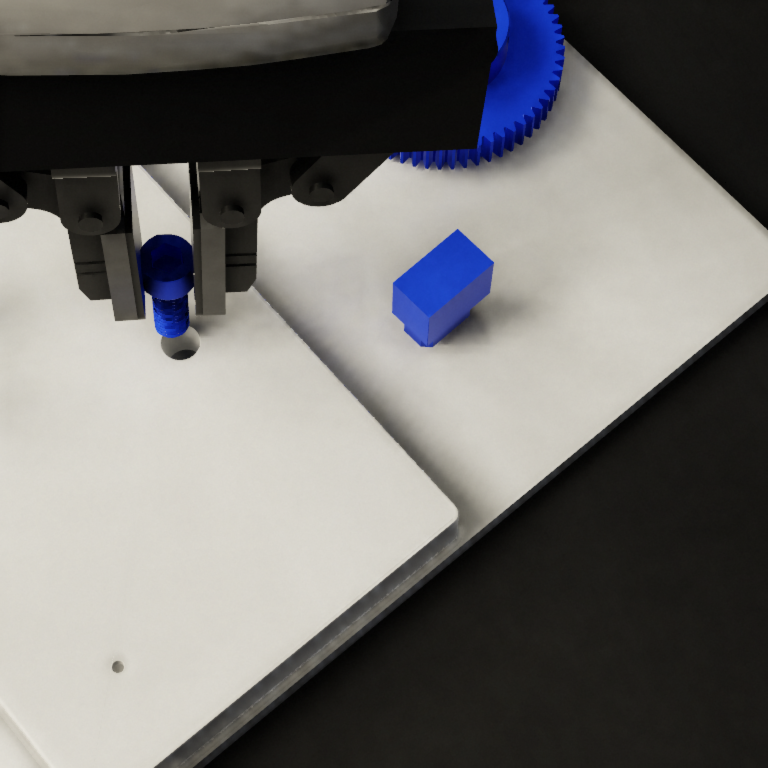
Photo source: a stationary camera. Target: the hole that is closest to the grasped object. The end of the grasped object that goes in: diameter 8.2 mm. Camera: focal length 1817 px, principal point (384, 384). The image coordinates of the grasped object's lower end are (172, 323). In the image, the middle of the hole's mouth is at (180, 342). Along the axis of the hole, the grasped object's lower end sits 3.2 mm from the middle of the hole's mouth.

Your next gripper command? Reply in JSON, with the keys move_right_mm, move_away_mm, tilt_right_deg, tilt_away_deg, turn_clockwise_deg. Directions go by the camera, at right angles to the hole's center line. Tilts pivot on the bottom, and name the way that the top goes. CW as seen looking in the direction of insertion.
{"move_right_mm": 1.0, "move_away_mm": -3.8, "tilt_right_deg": -4, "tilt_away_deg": -4, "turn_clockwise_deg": 0}
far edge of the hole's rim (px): (176, 325)
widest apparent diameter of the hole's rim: 39 px
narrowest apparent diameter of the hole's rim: 34 px
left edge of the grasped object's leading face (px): (154, 326)
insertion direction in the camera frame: [-0.01, 0.40, 0.91]
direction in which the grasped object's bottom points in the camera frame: [-0.06, 0.48, 0.87]
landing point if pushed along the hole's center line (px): (173, 328)
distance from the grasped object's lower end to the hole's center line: 4 mm
